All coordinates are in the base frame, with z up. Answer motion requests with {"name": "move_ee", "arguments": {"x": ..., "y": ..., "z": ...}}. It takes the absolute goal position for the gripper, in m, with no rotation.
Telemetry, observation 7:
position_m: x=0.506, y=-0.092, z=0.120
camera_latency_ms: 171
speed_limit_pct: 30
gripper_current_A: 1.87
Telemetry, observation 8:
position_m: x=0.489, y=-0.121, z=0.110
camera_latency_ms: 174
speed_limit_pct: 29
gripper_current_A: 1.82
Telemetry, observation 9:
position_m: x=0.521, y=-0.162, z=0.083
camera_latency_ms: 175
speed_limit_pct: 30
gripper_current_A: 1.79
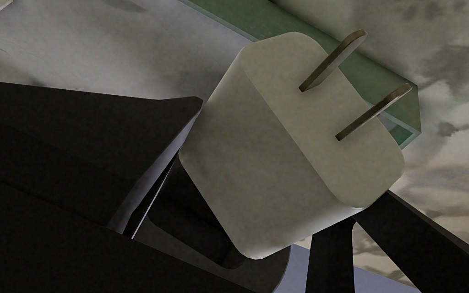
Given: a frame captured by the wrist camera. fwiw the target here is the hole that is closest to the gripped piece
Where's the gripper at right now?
x=0.521, y=-0.162, z=0.083
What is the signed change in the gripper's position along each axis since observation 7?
x=0.015, y=-0.070, z=-0.037
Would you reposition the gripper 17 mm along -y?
{"name": "move_ee", "arguments": {"x": 0.521, "y": -0.179, "z": 0.083}}
